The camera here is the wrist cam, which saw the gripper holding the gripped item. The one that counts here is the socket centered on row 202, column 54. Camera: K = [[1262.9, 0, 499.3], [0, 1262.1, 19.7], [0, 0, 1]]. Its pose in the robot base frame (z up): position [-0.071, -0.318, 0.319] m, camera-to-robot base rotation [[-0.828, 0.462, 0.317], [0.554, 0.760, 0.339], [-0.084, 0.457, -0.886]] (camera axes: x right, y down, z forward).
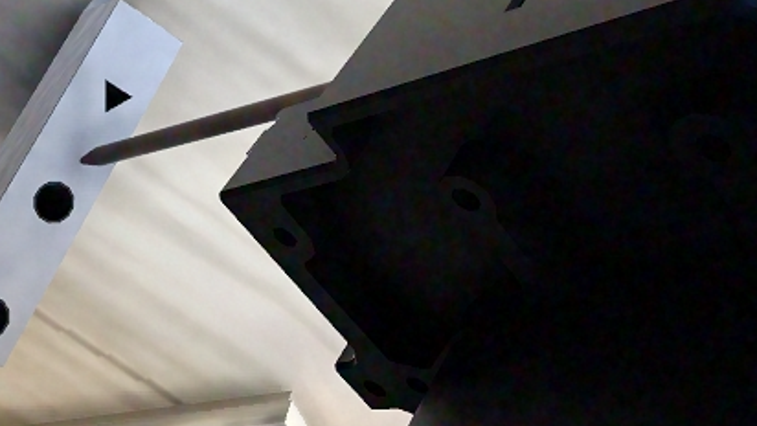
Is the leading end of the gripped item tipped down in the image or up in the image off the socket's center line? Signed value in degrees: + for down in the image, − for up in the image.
+3
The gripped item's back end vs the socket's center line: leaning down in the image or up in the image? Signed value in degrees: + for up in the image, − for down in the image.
+3
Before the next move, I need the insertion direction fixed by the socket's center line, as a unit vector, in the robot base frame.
[0.85, 0.00, -0.53]
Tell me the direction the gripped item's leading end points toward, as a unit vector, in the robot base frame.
[0.90, -0.01, -0.43]
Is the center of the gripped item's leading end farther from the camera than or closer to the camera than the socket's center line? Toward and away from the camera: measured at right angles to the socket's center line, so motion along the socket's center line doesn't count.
farther
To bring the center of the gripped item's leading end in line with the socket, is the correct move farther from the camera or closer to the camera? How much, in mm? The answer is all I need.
closer, 7.6 mm
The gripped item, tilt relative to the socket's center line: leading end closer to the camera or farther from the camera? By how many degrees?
closer, 6°
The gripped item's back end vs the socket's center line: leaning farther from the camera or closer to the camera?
farther
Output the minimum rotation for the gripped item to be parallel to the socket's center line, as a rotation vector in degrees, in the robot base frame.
[0, 7, 1]
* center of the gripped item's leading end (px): (81, 161)
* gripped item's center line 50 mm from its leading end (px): (190, 131)
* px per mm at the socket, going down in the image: 4.0
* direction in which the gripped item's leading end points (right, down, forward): [-0.72, 0.21, 0.66]
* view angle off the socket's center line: 22°
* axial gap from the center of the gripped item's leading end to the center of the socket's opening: 1.2 mm
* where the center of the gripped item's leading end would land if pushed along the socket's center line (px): (79, 161)
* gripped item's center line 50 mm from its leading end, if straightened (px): (172, 146)
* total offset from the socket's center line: 12.0 mm
